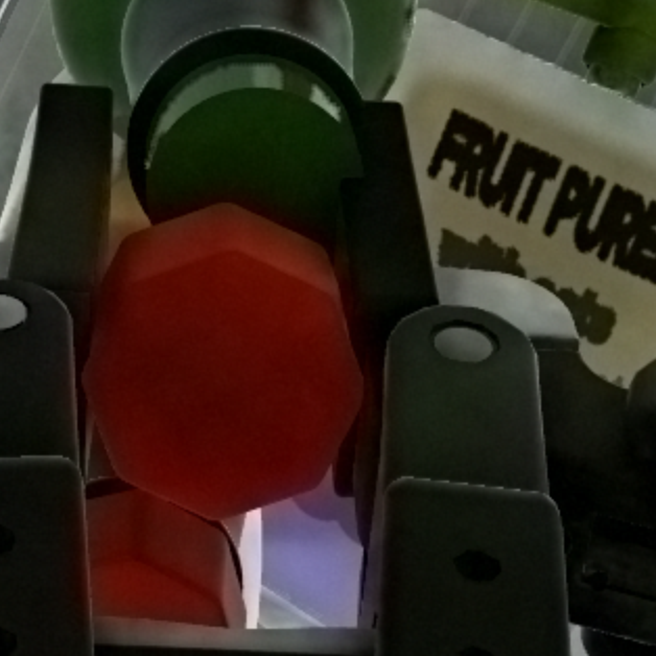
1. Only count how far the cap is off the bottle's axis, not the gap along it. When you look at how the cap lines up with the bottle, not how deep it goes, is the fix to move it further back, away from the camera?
No
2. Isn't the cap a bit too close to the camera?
No
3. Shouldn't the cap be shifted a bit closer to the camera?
Yes
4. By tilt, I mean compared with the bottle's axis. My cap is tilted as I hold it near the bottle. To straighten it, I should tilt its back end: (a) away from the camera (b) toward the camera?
a
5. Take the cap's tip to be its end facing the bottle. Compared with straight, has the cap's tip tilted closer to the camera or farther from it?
Farther from the camera.
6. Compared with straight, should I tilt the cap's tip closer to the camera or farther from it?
Closer to the camera.
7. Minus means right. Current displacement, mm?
4 mm
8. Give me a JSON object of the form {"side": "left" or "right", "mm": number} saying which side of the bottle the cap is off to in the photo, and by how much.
{"side": "left", "mm": 4}
